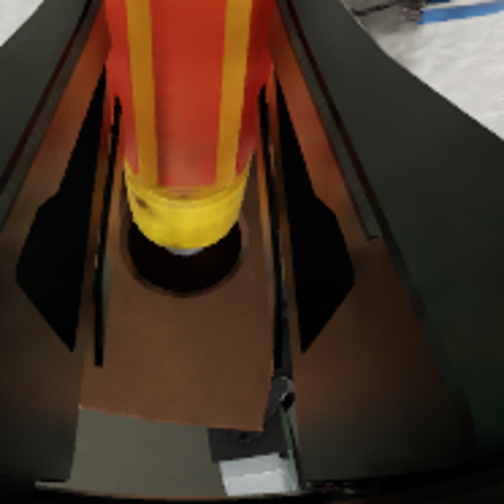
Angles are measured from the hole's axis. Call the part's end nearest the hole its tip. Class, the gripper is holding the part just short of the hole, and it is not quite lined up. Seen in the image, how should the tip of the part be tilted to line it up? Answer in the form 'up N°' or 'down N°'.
up 25°
